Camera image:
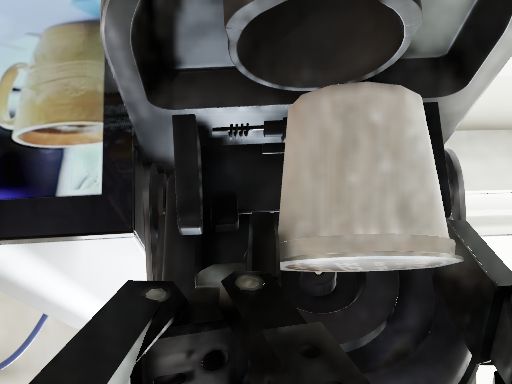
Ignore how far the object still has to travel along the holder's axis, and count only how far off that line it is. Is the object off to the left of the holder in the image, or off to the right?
It's off to the right.

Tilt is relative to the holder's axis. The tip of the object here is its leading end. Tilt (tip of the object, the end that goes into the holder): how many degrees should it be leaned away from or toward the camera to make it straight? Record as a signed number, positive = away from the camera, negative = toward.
8.0°

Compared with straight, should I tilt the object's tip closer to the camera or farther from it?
Farther from the camera.

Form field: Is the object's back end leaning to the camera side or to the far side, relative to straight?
The back end leans 8.0° to the far side.

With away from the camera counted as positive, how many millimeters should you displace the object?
-7 mm

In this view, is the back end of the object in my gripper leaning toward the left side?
Yes

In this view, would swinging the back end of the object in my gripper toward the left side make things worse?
Yes

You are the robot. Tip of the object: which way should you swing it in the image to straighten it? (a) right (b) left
b
